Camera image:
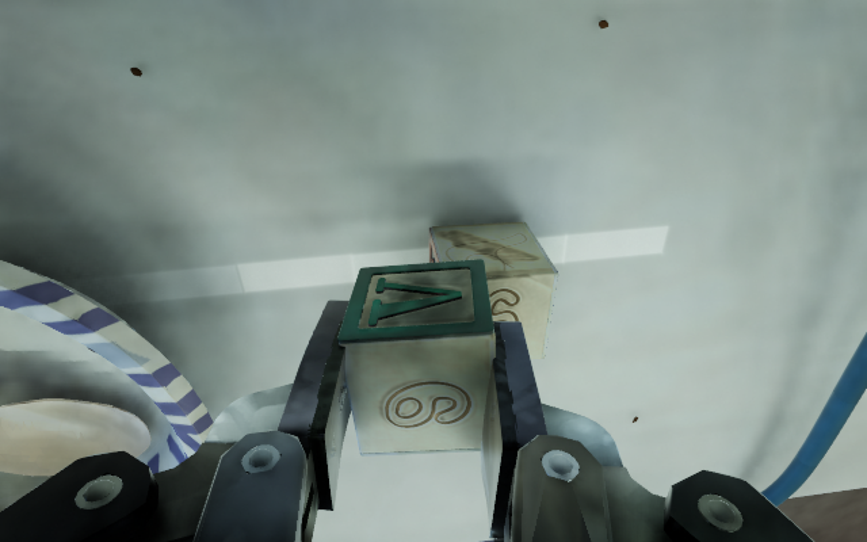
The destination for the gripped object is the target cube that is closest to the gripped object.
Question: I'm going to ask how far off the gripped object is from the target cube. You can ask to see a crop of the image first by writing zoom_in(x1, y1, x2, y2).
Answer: zoom_in(120, 2, 660, 542)
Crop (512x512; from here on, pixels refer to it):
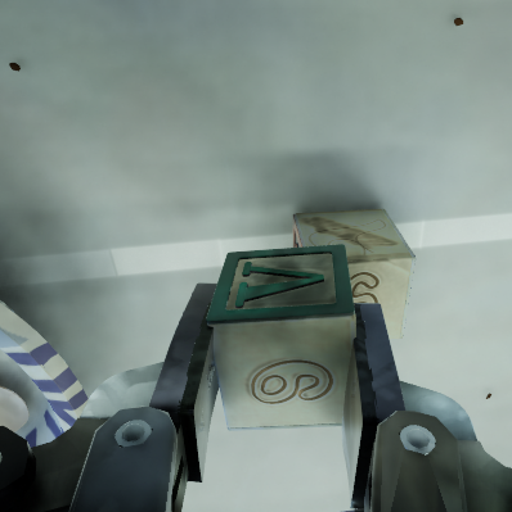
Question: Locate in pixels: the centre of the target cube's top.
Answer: [358, 304]
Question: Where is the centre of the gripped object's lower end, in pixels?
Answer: [290, 299]
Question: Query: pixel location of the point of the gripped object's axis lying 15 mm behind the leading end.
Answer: [287, 333]
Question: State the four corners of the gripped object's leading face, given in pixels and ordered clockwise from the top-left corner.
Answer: [226, 249], [345, 243], [348, 343], [242, 347]
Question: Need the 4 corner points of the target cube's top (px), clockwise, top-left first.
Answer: [306, 263], [417, 256], [403, 339], [304, 348]
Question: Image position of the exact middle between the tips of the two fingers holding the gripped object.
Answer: [290, 323]
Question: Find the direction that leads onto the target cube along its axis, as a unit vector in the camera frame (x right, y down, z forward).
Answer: [-0.12, -0.54, 0.83]
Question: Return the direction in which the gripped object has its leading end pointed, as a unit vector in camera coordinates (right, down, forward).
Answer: [0.03, -0.46, 0.89]
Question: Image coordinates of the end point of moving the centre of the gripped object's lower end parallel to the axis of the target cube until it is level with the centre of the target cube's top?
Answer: [288, 287]
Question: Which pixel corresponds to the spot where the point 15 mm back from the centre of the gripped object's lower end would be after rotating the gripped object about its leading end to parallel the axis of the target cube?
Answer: [297, 338]
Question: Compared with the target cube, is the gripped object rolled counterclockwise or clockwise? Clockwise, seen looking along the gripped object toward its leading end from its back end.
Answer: Counterclockwise
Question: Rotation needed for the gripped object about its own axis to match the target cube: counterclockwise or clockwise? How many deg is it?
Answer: 4° clockwise
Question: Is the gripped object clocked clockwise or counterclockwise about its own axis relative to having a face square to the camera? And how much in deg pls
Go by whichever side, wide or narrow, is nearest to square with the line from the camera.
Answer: 9° counterclockwise
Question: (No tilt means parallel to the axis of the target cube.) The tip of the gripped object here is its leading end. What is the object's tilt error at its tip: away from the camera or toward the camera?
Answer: The tip is off by 8° away from the camera.
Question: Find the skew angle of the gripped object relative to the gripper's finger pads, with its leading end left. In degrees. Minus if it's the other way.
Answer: 0
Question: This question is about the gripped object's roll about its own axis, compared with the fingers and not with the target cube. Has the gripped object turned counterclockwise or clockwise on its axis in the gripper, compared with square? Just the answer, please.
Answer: Counterclockwise
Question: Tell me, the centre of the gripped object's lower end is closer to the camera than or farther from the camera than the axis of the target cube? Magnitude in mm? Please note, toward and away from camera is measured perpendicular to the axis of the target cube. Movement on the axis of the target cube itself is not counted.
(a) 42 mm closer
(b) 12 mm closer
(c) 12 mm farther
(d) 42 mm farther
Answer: b
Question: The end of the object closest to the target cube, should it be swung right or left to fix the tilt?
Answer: It should be swung left.
